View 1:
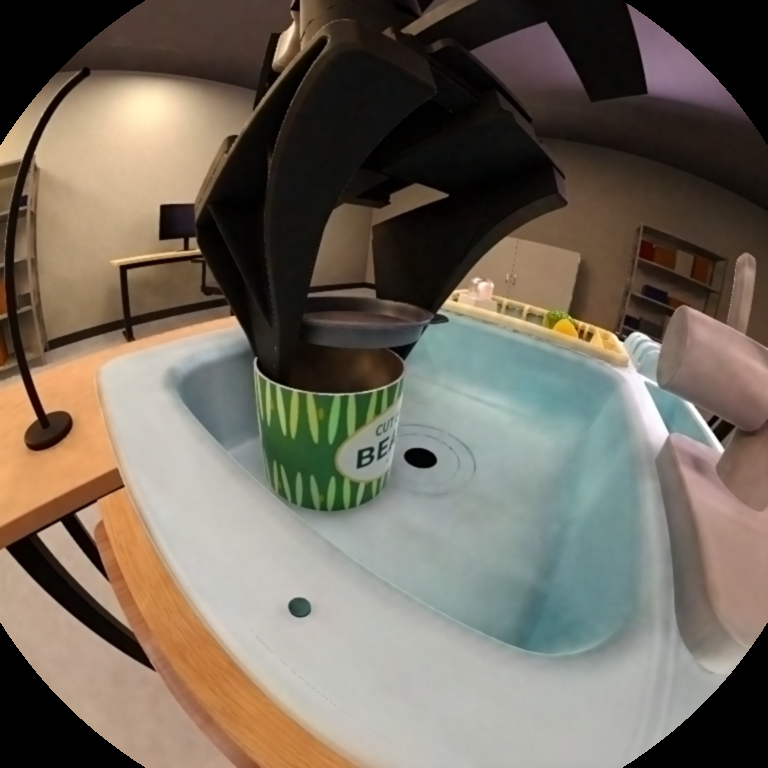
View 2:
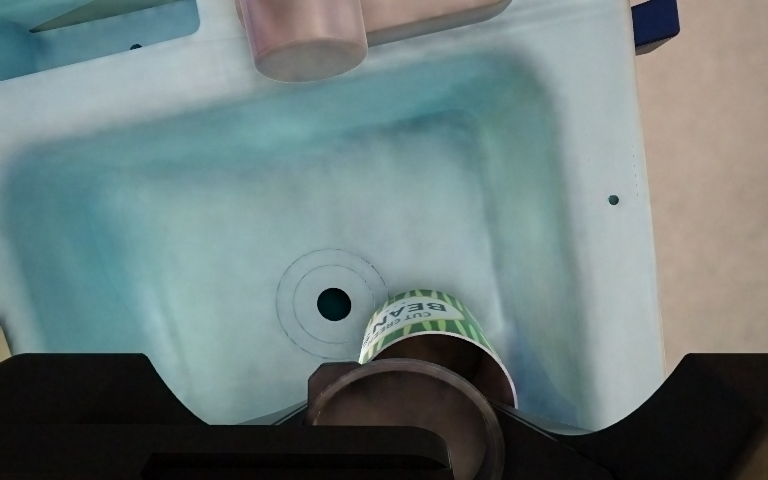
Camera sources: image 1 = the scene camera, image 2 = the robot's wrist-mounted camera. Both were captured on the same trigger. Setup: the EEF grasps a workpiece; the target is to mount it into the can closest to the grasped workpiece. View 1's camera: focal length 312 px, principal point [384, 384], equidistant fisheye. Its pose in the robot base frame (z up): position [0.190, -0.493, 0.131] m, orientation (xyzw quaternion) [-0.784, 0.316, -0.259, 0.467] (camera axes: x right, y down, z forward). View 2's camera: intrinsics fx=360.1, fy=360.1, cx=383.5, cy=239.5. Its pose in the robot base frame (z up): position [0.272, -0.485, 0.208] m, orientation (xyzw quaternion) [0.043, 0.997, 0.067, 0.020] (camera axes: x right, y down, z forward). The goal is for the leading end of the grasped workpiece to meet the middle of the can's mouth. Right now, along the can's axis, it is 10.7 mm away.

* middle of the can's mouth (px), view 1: [330, 359]
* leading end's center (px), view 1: [352, 328]
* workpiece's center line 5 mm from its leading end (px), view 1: [353, 316]
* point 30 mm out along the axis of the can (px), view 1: [334, 284]
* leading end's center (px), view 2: [400, 435]
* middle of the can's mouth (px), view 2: [433, 410]
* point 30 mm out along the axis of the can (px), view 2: [443, 473]
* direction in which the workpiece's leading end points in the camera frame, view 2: [0.04, -0.19, 0.98]
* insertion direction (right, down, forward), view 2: [0.03, -0.14, 0.99]
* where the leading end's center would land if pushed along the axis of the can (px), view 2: [400, 415]
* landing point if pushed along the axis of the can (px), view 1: [350, 352]

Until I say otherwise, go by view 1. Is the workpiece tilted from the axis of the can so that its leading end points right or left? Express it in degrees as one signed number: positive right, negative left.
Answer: 1

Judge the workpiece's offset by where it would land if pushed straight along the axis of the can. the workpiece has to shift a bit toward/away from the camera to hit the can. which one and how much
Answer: toward, 9.3 mm

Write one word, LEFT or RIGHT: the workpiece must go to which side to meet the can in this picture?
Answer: LEFT

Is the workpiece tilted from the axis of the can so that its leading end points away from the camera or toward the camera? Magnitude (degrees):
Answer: toward, 3°
